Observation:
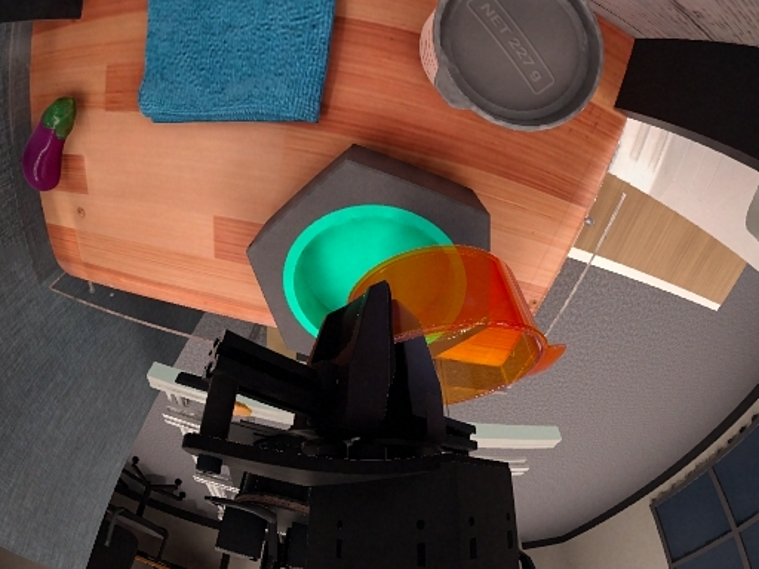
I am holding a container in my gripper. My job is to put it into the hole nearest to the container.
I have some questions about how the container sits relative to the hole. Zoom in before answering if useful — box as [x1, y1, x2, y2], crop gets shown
[180, 80, 620, 520]
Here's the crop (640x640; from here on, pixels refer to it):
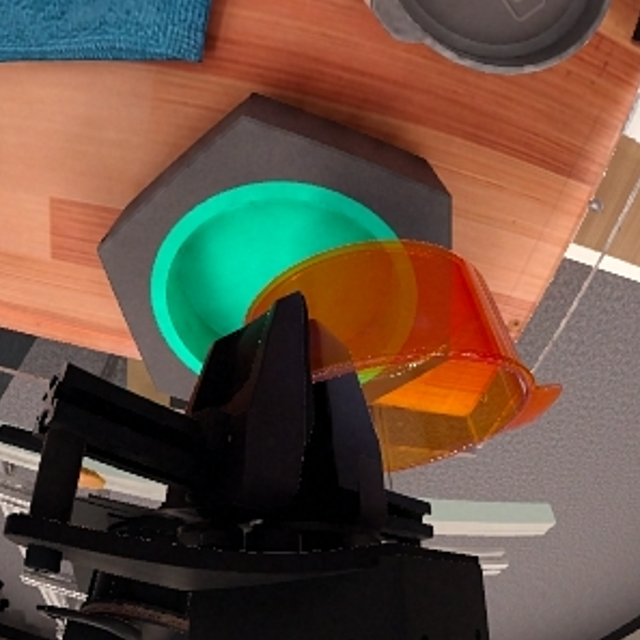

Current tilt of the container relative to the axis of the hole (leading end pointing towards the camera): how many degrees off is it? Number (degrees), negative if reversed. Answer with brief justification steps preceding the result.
If it were straight, the container would be seen about 37° from end-on
It's seen about 57° from end-on
Its tail end leans 57 - 37 = 20° further from the camera, so its leading end points nearer to the camera
=> 20

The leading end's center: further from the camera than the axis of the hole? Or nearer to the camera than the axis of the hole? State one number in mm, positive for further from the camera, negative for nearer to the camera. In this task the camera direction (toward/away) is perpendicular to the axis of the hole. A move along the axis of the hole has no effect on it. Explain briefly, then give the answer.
Leading end at (366, 318), hole at (283, 309)
Gap along the axis ≈ 13.8 mm
Pushed straight in, it lands at (361, 293)
Its miss has a component of 10.6 px nearer to the camera
Scale that way ≈ 2.39 px/mm
Offset = 10.6 / 2.39 = 4.4 mm
=> -4.4

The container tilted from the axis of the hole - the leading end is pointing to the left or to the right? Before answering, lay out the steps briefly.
Leading end at (366, 318)
30 mm back along its center line: (382, 403)
If it were straight, that would be at (377, 384)
The difference has a component of 6.7 px to the right
At about 3.54 px/mm, that's 6.7 / 3.54 = 1.9 mm
Its tail end leans asin(1.9 / 30) = 4° that way, so its leading end points to the left
=> left

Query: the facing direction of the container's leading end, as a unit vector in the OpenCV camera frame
[-0.08, -0.80, 0.59]
